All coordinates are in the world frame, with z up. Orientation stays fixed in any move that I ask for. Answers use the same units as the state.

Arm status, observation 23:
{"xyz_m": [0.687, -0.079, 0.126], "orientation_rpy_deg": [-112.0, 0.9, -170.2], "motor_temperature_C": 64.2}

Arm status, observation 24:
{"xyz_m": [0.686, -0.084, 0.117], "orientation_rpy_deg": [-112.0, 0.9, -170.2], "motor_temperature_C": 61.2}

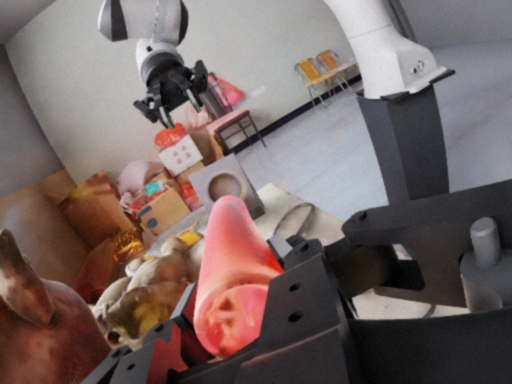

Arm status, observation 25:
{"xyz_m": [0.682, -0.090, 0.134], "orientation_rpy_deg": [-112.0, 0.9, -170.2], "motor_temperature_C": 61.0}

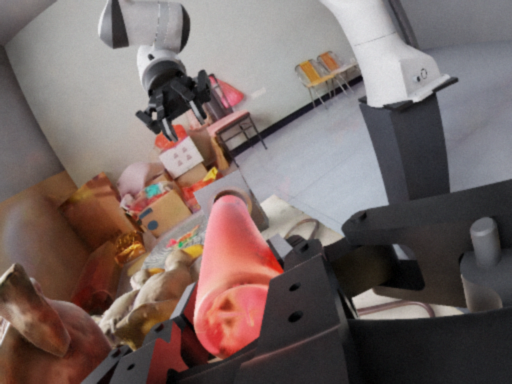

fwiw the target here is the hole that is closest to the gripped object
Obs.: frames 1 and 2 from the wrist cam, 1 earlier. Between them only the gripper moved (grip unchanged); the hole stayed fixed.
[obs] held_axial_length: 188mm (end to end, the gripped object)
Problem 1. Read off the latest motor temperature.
61.0 C
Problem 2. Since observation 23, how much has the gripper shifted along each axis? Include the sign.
[-0.005, -0.011, 0.008]
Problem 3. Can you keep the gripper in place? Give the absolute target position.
[0.682, -0.090, 0.134]
